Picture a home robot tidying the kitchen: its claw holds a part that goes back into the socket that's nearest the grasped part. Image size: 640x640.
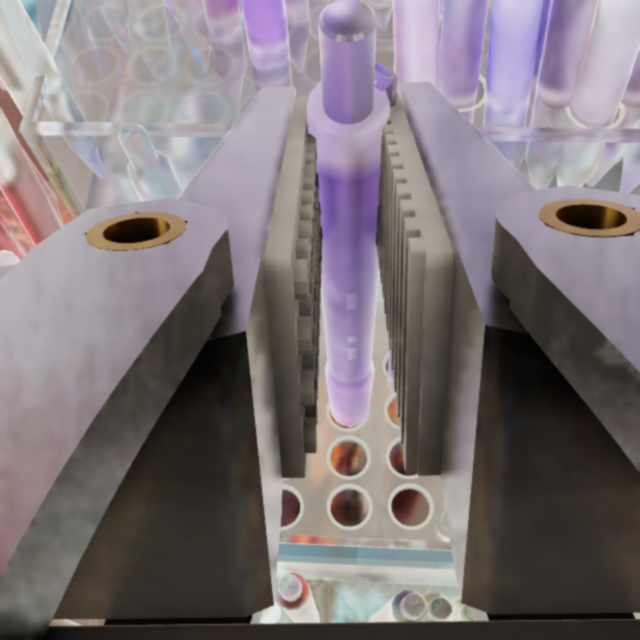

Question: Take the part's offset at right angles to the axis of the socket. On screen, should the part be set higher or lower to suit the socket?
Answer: lower
